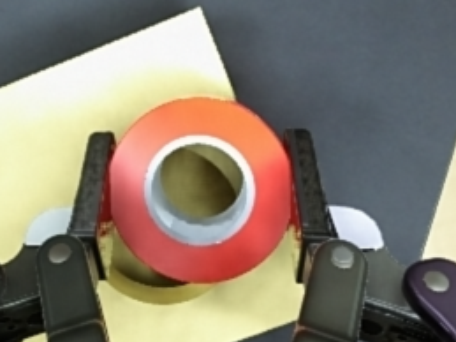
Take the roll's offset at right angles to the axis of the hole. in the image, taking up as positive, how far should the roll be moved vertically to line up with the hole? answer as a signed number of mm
-16.9 mm
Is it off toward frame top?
Yes
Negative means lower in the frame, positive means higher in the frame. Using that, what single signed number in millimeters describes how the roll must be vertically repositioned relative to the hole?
-16.9 mm
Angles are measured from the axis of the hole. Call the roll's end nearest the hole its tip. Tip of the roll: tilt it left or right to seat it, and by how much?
Left by 4°
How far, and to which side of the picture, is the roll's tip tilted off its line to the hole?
4° to the right
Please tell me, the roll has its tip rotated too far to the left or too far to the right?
Too far to the right.
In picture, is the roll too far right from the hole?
Yes
